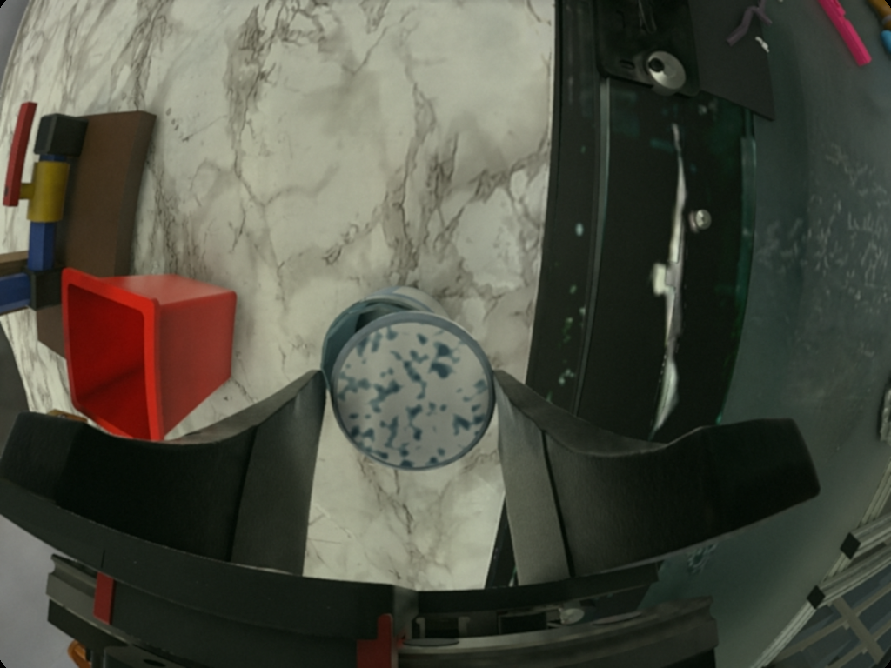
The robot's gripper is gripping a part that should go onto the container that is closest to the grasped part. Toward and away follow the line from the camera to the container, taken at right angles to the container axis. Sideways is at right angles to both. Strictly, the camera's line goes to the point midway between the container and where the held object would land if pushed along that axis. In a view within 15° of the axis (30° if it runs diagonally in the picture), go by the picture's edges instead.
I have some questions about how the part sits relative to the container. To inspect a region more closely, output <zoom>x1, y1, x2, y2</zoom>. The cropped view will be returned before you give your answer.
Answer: <zoom>260, 260, 580, 580</zoom>
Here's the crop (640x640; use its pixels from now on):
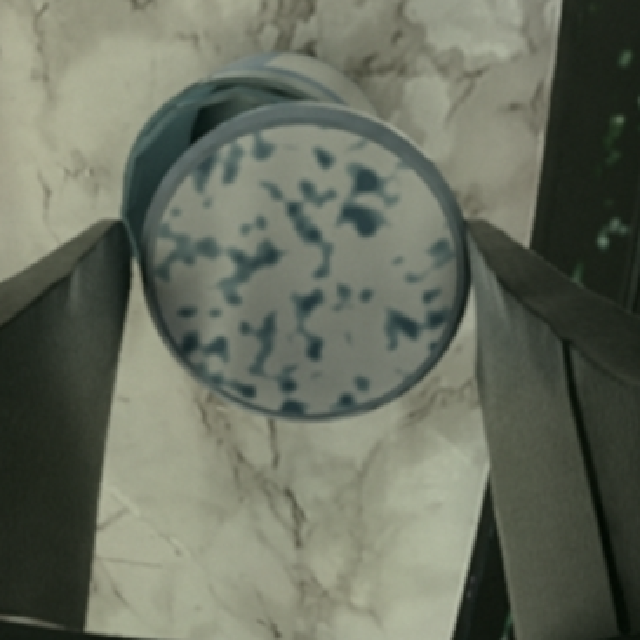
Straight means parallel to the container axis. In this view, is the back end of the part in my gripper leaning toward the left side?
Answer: No
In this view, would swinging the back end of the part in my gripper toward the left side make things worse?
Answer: No
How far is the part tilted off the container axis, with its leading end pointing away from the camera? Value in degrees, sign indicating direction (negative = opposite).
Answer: 7
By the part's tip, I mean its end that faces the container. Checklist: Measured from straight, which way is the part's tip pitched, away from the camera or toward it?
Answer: The tip is pitched 7° away from the camera.
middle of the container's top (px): [239, 219]
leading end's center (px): [306, 261]
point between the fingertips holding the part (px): [302, 211]
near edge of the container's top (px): [296, 107]
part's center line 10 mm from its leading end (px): [304, 276]
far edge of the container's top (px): [190, 318]
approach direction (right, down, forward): [0.06, -0.23, 0.97]
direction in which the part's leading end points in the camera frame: [-0.03, -0.14, 0.99]
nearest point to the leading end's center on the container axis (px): [220, 246]
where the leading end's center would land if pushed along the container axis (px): [317, 232]
